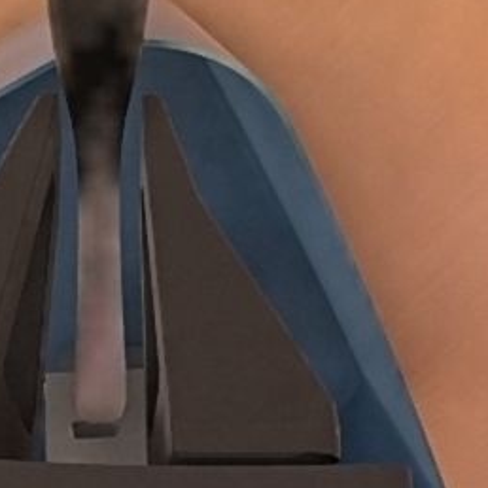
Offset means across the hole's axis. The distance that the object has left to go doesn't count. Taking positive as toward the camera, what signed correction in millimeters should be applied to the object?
-2 mm
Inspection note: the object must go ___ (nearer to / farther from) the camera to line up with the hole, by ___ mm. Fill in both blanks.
Farther from, 2 mm
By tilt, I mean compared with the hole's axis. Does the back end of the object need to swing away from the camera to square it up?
No
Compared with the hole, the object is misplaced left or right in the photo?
Right
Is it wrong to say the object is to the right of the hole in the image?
No
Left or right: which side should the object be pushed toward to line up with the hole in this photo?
left
